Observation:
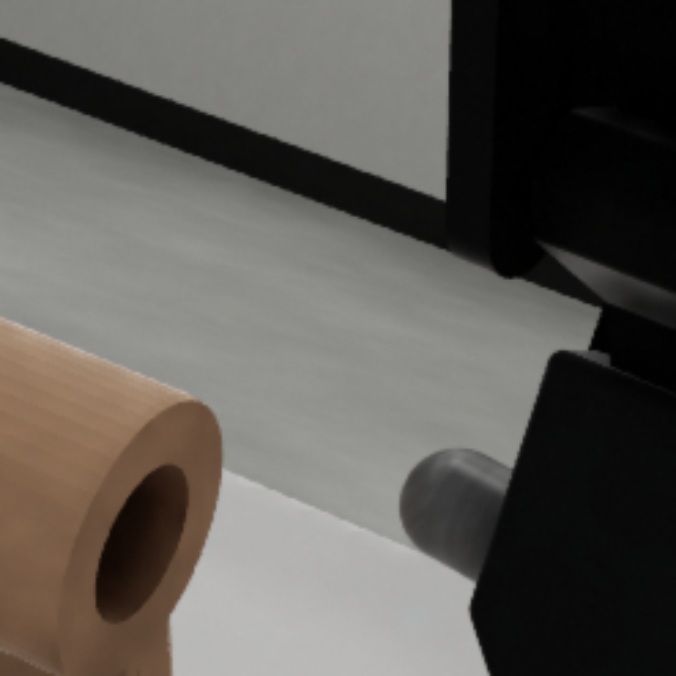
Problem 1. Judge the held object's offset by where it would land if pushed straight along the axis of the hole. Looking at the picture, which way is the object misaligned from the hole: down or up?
Up
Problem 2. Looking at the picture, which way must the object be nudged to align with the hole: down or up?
Down
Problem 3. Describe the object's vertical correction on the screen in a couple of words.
Move it down
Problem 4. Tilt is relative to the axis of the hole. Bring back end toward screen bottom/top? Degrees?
Toward screen top, 6°
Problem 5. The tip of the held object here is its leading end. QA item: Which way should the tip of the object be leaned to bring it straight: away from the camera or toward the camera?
The tip should be leaned 12° toward the camera.
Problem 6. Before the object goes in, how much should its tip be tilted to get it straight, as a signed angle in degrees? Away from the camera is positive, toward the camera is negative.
-12°
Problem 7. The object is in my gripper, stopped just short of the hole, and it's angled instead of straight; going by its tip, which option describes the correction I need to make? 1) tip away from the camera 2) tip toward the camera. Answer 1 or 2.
2
